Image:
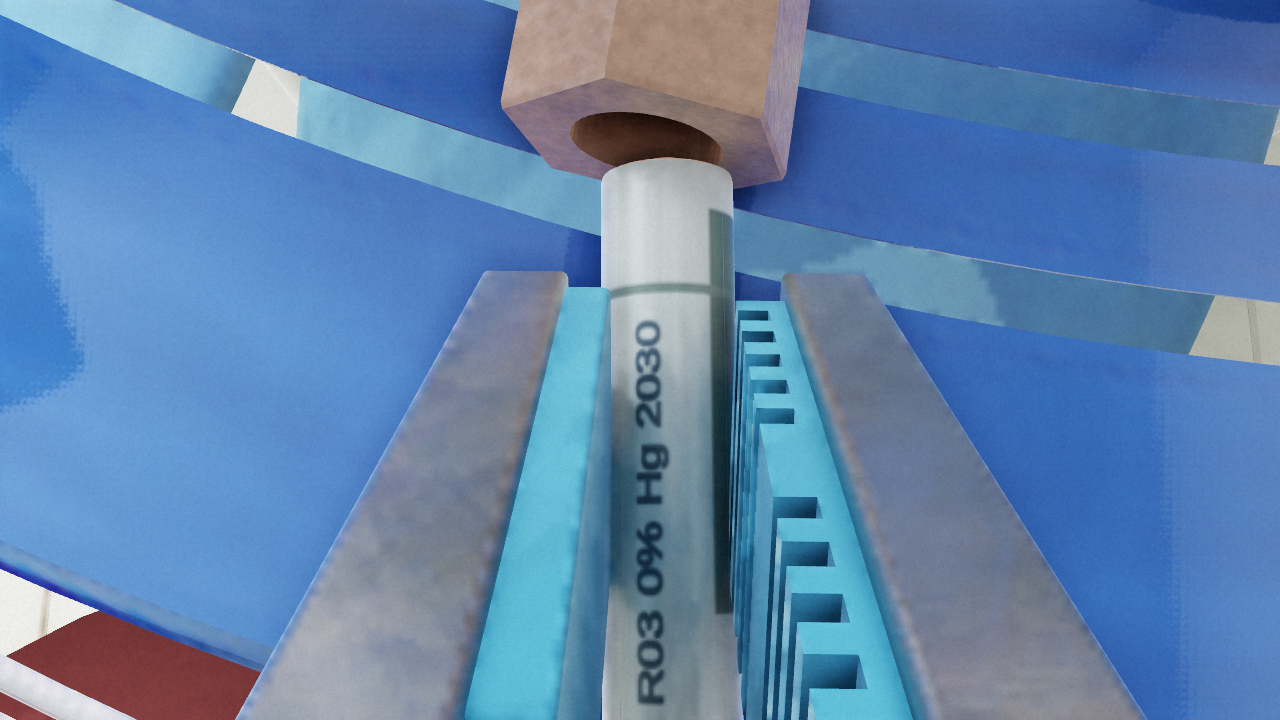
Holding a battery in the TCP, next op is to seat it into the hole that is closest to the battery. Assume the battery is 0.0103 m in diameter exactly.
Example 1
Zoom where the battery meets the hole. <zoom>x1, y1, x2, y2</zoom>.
<zoom>340, 10, 980, 650</zoom>
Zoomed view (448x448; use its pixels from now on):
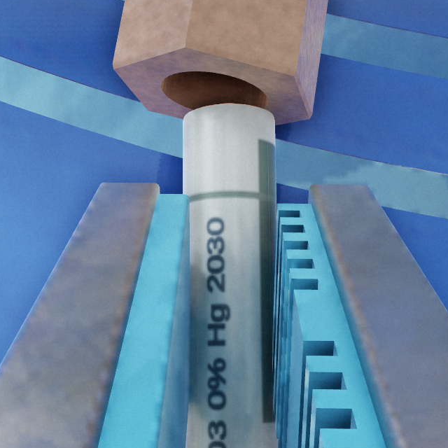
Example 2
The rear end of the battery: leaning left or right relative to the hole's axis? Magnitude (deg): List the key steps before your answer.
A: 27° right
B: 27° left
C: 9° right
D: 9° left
Leading end at [228, 107]
30 mm back along its center line: [231, 378]
If it were straight, that would be at [185, 374]
The difference has a component of 46.7 px right
At about 9.47 px/mm, that's 46.7 / 9.47 = 4.9 mm
Its rear end leans asin(4.9 / 30) = 9° that way, so its leading end points left
=> C
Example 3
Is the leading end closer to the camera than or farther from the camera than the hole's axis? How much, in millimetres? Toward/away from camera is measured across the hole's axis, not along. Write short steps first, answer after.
Leading end at [228, 107], hole at [214, 94]
Gap along the axis ≈ 0.5 mm
Pushed straight in, it lands at [229, 103]
Its miss has a component of 5.9 px farther from the camera
Scale that way ≈ 3.38 px/mm
Offset = 5.9 / 3.38 = 1.7 mm
=> farther, 1.7 mm
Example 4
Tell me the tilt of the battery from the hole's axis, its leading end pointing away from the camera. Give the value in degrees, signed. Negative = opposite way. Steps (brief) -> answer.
If it were straight, the battery would be seen about 69° from end-on
It's seen about 72° from end-on
Its rear end leans 72 - 69 = 3° farther from the camera, so its leading end points closer to the camera
=> -3
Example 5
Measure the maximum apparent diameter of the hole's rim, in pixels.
108 px
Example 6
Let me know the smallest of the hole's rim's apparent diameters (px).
41 px
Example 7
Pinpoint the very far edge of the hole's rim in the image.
[211, 114]
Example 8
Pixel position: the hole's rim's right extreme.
[267, 103]
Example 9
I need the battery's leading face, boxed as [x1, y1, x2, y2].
[183, 92, 273, 121]
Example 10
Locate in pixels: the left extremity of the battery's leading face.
[183, 107]
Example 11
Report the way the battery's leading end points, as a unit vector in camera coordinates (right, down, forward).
[-0.01, -0.99, 0.15]
